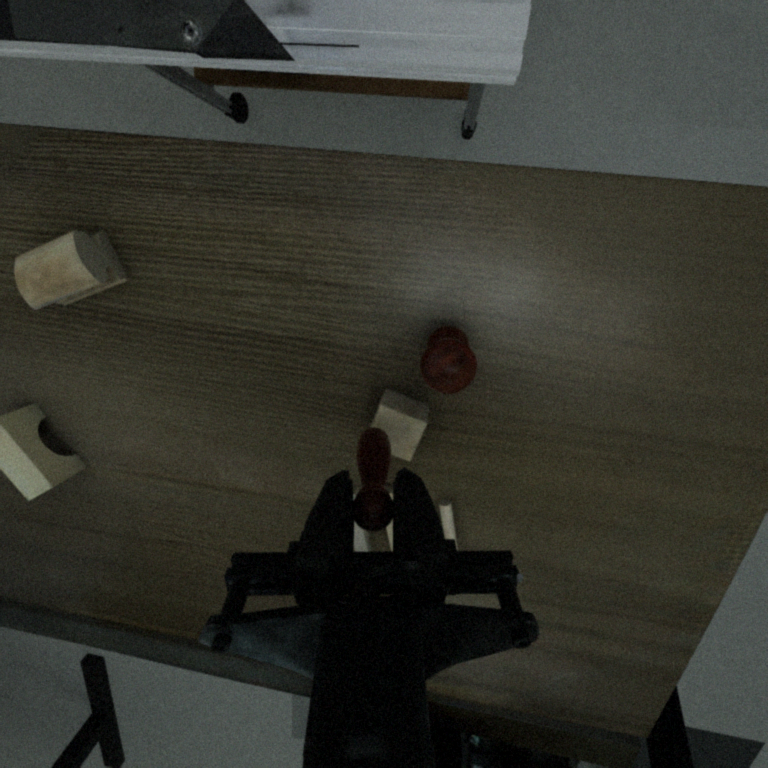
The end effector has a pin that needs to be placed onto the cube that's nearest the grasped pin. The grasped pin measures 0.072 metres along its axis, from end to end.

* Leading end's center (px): (374, 440)
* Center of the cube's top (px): (395, 434)
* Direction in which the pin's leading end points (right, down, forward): [-0.02, -0.33, 0.94]
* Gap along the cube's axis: 9.4 mm
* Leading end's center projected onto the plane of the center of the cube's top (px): (376, 432)
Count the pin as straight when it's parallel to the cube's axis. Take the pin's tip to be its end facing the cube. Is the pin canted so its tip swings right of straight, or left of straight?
Left
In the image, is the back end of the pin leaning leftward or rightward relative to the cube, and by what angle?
Rightward, 9°
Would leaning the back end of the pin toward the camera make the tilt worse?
Yes
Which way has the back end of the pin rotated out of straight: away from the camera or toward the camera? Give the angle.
Toward the camera, 2°
